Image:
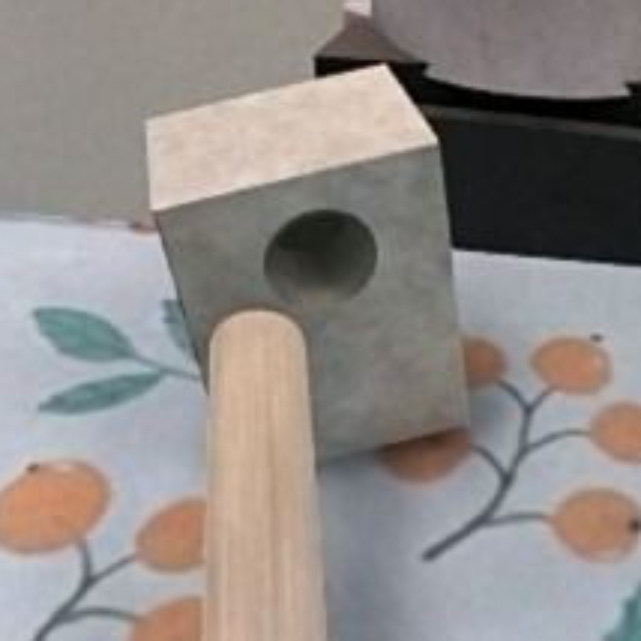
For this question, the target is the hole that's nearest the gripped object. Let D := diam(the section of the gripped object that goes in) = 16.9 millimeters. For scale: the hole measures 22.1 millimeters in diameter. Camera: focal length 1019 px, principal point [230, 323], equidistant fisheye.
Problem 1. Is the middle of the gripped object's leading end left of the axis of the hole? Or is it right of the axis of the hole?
left

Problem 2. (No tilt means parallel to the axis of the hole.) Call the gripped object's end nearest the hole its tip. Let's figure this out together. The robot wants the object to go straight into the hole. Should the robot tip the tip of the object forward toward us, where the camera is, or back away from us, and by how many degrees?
Back away from us, 3 degrees.

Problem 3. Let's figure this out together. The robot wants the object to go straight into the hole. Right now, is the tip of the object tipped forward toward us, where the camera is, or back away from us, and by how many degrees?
Forward toward us, 3 degrees.

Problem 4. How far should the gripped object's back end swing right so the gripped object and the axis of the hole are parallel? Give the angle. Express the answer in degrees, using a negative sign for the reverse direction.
7

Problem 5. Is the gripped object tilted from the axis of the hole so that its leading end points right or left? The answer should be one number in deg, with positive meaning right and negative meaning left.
7

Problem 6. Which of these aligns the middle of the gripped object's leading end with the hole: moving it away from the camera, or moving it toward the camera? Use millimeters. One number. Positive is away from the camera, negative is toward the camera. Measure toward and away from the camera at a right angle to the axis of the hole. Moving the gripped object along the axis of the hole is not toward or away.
-3.3

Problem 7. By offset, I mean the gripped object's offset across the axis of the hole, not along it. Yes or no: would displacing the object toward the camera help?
Yes
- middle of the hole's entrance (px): [321, 260]
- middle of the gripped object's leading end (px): [257, 345]
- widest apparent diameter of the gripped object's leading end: 94 px
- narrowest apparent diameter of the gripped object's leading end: 73 px
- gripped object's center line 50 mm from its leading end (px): [263, 567]
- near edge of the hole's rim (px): [308, 211]
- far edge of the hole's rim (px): [332, 307]
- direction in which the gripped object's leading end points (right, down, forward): [0.00, -0.62, 0.79]
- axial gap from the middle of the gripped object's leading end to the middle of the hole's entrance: 16.4 mm
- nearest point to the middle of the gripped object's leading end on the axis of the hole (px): [337, 307]
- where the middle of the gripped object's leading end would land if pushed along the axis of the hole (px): [247, 296]
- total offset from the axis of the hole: 15.8 mm
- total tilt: 7°
